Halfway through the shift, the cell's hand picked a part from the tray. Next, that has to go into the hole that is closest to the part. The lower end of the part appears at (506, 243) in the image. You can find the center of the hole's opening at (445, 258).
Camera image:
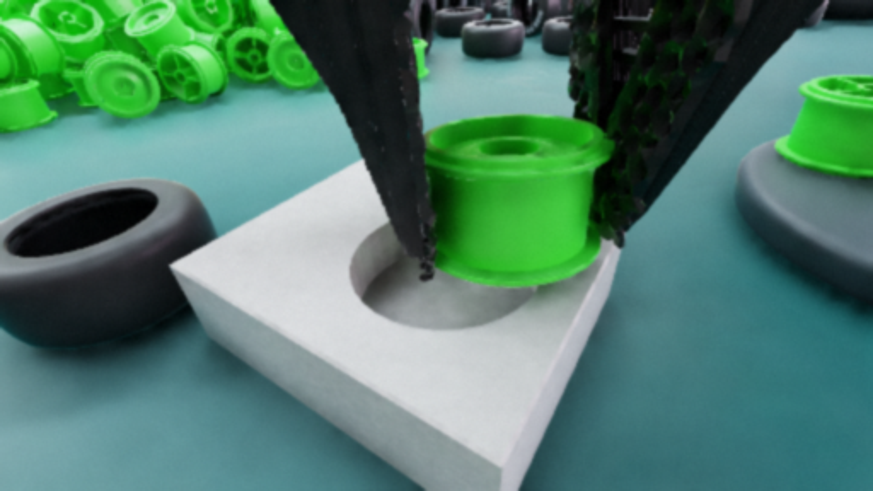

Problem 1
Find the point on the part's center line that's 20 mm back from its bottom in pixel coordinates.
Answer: (508, 143)
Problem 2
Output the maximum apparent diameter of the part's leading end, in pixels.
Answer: 177 px
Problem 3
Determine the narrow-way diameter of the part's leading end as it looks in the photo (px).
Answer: 86 px
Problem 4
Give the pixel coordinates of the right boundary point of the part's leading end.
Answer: (596, 241)
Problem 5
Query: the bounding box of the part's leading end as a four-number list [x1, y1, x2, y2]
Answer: [421, 208, 599, 293]
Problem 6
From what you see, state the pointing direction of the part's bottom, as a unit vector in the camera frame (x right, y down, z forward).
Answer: [0.07, 0.87, 0.48]
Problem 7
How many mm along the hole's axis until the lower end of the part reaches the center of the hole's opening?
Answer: 2 mm
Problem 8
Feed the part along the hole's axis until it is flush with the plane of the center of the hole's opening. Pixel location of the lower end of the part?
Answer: (506, 252)
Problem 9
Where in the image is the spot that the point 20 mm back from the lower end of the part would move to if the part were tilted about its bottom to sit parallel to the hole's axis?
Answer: (513, 147)
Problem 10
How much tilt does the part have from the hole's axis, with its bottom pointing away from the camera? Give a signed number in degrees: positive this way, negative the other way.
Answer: -7
